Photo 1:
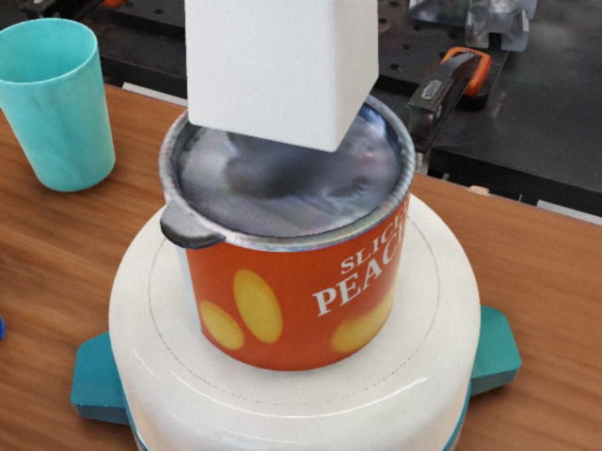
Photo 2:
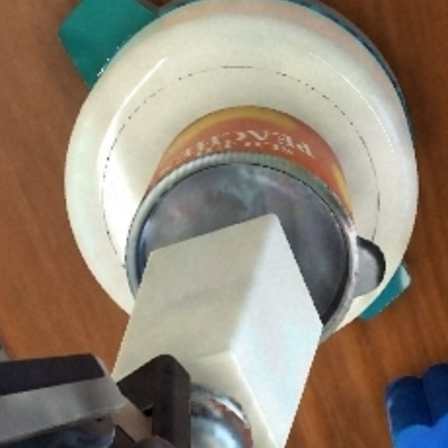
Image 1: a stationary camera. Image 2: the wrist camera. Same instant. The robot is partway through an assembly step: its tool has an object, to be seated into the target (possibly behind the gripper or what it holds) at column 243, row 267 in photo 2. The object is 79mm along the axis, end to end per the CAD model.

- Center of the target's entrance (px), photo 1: (287, 150)
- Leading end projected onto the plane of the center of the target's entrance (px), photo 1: (288, 149)
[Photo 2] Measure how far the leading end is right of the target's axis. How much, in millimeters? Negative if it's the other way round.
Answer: -0.5
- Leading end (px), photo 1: (287, 101)
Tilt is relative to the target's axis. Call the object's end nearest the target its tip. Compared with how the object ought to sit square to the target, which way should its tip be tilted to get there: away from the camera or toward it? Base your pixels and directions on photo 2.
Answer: Away from the camera
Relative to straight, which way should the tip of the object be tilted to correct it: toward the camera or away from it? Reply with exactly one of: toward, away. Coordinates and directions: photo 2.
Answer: away
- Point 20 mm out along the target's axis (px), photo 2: (239, 297)
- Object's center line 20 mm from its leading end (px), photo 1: (285, 21)
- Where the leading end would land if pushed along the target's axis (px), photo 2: (241, 266)
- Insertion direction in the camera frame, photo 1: [0.01, 0.67, 0.74]
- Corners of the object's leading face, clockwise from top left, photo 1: (248, 56), (379, 79), (336, 155), (186, 125)
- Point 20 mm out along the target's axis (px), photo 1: (285, 85)
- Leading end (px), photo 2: (238, 289)
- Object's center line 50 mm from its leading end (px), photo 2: (206, 399)
